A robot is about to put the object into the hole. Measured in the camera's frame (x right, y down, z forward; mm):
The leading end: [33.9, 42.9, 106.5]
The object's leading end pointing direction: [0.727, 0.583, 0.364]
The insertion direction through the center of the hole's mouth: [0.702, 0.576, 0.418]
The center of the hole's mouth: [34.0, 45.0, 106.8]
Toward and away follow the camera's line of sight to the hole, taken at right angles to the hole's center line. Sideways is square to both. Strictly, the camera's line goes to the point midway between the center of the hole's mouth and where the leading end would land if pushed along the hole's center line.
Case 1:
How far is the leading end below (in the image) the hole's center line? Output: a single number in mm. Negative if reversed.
-1.6
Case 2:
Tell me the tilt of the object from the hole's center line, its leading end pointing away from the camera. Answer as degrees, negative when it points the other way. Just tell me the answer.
-3
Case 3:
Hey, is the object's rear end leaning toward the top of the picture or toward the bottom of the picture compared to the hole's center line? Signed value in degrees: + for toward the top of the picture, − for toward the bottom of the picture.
0
